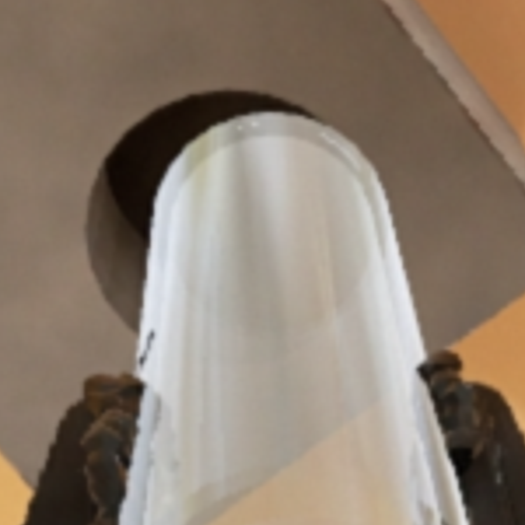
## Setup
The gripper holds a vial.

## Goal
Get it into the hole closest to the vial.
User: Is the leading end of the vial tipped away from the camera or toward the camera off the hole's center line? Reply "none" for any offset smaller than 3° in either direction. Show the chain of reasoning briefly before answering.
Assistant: Leading end at (270, 223)
50 mm back along its center line: (288, 486)
If it were straight, that would be at (286, 490)
The difference has a component of 3.9 px toward the camera
At about 17.97 px/mm, that's 3.9 / 17.97 = 0.2 mm
Its rear end leans asin(0.2 / 50) = 0° that way
Answer: none
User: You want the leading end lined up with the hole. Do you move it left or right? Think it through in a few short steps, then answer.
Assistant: Leading end at (270, 223), hole at (230, 230)
Gap along the axis ≈ 0.2 mm
Pushed straight in, it lands at (270, 222)
Its miss has a component of 40.5 px right
Scale that way ≈ 13.76 px/mm
Offset = 40.5 / 13.76 = 2.9 mm
Answer: left
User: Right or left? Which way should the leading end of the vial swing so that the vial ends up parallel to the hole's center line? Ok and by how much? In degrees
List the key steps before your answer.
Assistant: Leading end at (270, 223)
50 mm back along its center line: (288, 486)
If it were straight, that would be at (286, 490)
The difference has a component of 1.7 px right
At about 19.28 px/mm, that's 1.7 / 19.28 = 0.1 mm
Its rear end leans asin(0.1 / 50) = 0° that way
Answer: 0°
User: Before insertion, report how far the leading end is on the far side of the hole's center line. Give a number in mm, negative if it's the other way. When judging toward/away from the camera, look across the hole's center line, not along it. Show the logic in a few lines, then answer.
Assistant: Leading end at (270, 223), hole at (230, 230)
Gap along the axis ≈ 0.2 mm
Pushed straight in, it lands at (270, 222)
Its miss has a component of 6.6 px toward the camera
Scale that way ≈ 13.18 px/mm
Offset = 6.6 / 13.18 = 0.5 mm
Answer: -0.5
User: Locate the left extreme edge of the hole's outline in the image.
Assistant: (84, 234)
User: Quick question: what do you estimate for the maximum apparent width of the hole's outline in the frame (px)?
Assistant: 290
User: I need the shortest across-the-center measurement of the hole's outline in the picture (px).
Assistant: 275
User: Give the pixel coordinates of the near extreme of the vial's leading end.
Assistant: (267, 108)
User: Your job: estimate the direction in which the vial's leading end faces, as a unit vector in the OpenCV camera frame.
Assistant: [-0.08, -0.23, 0.97]
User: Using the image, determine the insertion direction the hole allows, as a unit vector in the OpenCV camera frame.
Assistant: [-0.08, -0.24, 0.97]
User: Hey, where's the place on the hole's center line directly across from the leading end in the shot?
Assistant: (230, 230)
